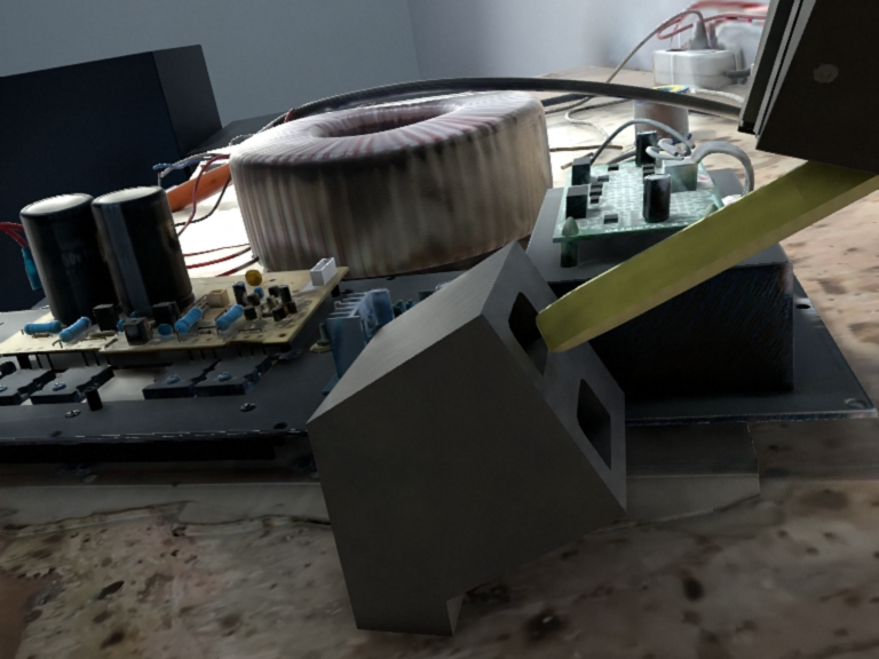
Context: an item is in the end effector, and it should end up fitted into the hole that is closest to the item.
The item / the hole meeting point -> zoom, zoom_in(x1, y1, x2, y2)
zoom_in(450, 110, 840, 500)
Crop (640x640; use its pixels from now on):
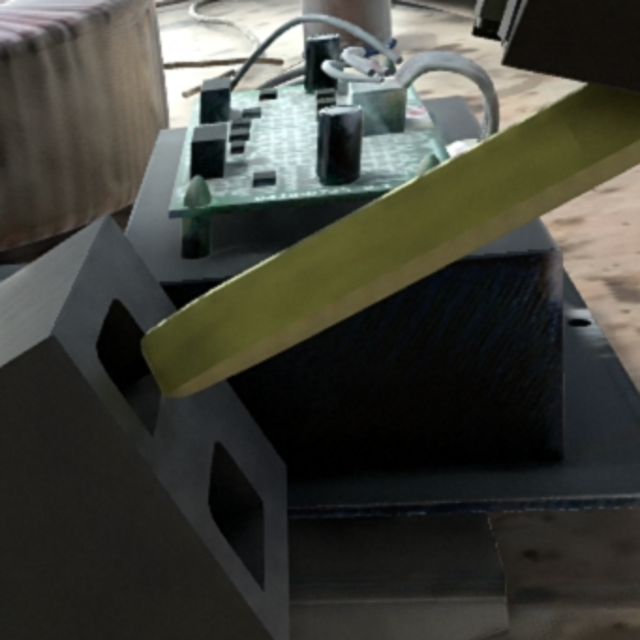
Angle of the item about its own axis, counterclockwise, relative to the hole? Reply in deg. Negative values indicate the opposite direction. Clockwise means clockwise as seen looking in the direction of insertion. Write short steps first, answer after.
Across its leading end, its midline runs from [146, 341] to [173, 398]
Matched to the hole, that would run from [143, 343] to [176, 395]
So it's rolled about 25° clockwise
Answer: -25
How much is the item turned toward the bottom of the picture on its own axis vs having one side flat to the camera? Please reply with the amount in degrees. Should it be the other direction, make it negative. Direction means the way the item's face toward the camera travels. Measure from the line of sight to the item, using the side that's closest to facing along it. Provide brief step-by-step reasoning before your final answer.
Across its leading end, its midline runs from [146, 341] to [173, 398]
Square to the camera, that would run from [144, 341] to [175, 397]
So it's rolled about 9° toward the top of the picture
Answer: -9
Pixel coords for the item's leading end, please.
[159, 369]
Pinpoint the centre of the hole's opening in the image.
[132, 359]
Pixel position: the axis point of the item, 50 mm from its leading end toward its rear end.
[514, 182]
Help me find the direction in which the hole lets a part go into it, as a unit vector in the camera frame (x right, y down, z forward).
[-0.79, 0.50, 0.37]
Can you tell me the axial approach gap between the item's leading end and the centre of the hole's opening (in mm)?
2.9 mm
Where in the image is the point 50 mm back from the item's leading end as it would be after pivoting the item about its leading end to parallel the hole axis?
[504, 165]
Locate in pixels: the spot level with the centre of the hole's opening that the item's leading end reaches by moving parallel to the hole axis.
[142, 380]
